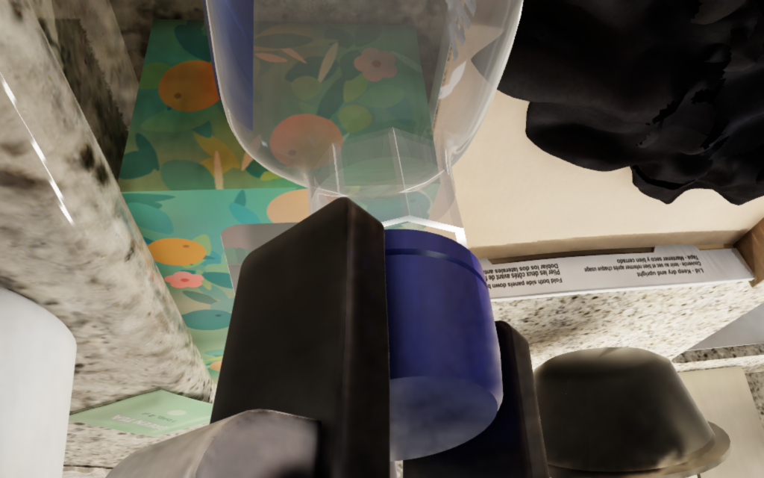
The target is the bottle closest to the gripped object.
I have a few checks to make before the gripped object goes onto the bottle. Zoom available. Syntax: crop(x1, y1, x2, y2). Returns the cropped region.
crop(190, 148, 520, 478)
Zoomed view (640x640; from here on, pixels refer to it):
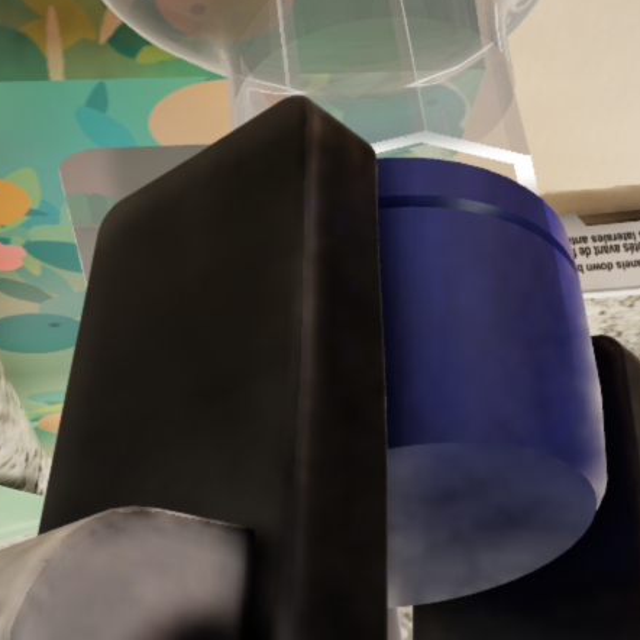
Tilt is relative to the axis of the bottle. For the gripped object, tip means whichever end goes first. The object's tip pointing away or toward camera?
away
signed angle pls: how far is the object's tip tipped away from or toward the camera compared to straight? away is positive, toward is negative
+12°
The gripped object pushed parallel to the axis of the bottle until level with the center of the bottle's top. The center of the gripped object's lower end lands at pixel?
[368, 226]
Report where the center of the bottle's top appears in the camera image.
[394, 219]
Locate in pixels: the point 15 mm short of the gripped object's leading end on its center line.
[401, 448]
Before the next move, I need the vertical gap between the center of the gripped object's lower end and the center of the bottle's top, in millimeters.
5.3
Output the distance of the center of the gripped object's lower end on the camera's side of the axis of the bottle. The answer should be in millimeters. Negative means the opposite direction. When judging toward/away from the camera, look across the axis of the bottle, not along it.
-0.5
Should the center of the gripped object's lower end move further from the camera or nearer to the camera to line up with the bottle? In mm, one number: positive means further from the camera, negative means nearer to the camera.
-0.5
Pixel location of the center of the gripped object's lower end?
[376, 282]
